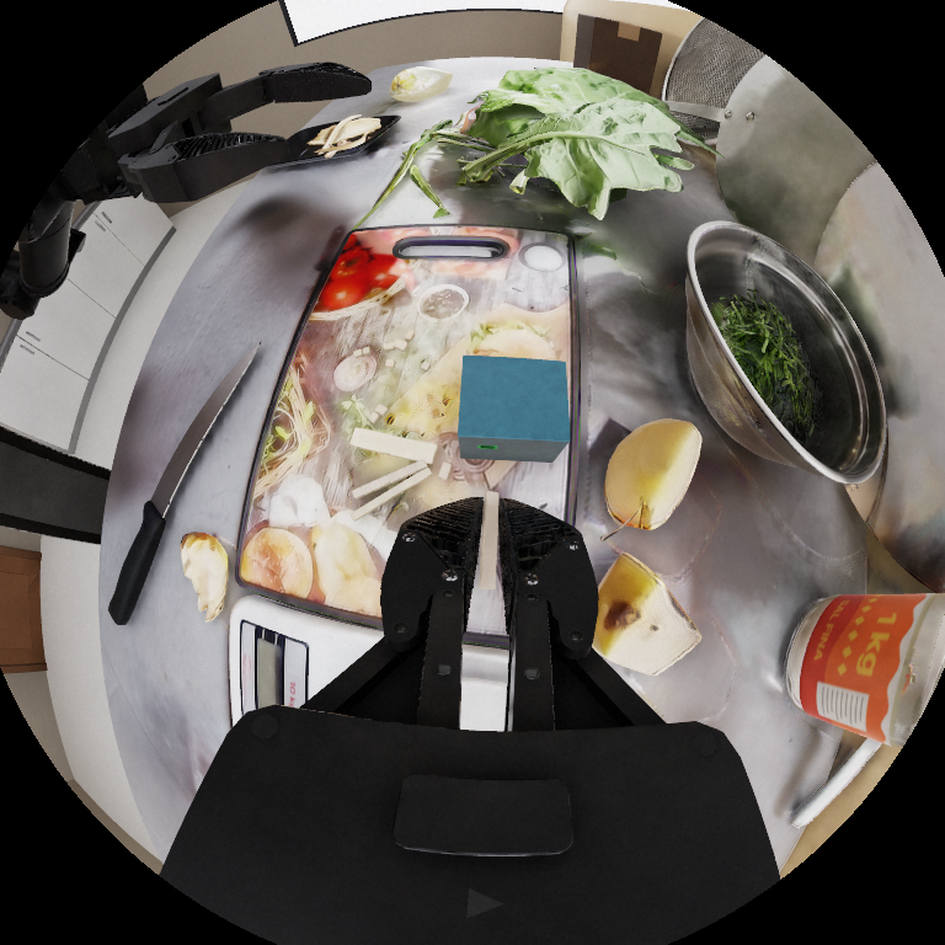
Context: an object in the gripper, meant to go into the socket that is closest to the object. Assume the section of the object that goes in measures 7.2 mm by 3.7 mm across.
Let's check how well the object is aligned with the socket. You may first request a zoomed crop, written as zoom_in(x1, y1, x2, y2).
zoom_in(380, 410, 550, 580)
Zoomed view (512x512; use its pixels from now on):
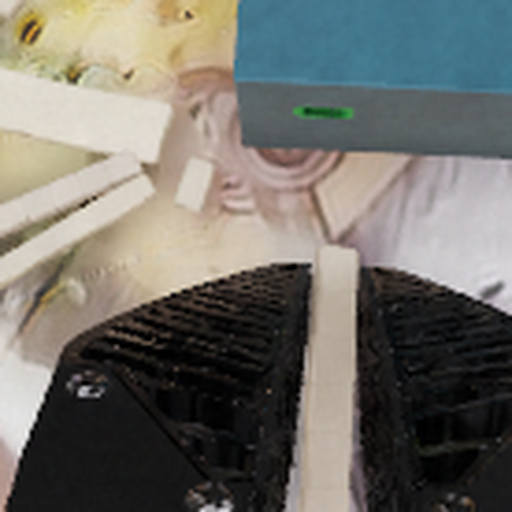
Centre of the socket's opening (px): (323, 112)
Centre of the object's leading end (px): (336, 247)
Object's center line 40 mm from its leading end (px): (323, 502)
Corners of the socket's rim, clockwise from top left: (300, 107), (348, 109), (347, 117), (299, 115)
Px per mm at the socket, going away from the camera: 1.9
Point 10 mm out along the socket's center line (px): (321, 171)
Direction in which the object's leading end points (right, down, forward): [0.06, -0.97, 0.25]
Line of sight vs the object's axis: 79°
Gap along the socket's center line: 22.5 mm
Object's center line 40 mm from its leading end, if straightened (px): (326, 501)
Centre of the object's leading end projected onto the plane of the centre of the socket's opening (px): (341, 112)
